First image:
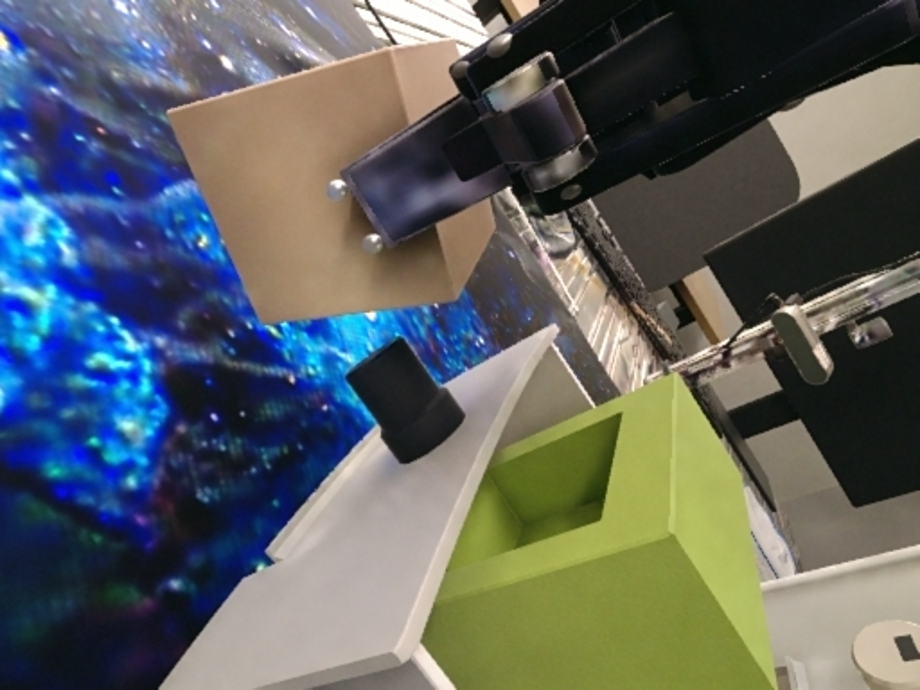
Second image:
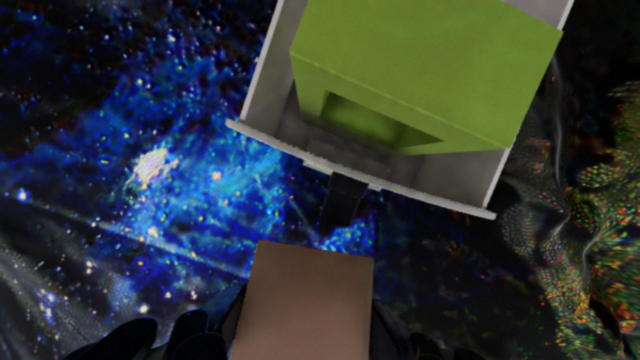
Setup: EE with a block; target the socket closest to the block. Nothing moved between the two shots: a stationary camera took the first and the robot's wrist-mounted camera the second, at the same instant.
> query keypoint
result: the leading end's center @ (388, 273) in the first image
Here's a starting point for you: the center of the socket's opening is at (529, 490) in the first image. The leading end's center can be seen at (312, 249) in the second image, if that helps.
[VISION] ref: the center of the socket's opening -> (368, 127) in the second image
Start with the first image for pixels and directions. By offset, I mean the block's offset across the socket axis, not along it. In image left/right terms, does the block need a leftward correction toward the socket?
Yes

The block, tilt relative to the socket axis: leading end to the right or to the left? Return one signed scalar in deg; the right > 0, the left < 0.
-15.8

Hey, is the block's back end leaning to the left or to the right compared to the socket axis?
right

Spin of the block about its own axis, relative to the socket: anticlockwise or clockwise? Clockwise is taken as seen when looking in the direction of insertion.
anticlockwise

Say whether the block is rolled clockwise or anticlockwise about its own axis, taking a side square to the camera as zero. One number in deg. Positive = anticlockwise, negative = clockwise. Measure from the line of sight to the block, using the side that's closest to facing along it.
-25.8

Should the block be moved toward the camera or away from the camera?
toward the camera

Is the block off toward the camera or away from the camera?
away from the camera

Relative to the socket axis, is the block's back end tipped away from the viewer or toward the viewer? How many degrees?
toward, 22.4°
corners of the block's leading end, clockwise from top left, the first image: (260, 327), (343, 253), (496, 228), (456, 302)
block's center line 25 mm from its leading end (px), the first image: (364, 194)
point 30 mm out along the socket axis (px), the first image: (478, 415)
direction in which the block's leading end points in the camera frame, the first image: [0.23, 0.86, 0.45]
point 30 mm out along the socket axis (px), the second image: (349, 173)
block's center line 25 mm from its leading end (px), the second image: (305, 294)
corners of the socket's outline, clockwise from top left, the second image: (325, 89), (445, 141), (393, 149), (319, 118)
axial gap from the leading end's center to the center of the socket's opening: 83 mm
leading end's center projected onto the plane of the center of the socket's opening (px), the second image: (363, 125)
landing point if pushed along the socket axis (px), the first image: (531, 484)

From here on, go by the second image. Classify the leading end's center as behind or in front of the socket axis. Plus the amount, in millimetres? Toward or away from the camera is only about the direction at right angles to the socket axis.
in front, 1 mm
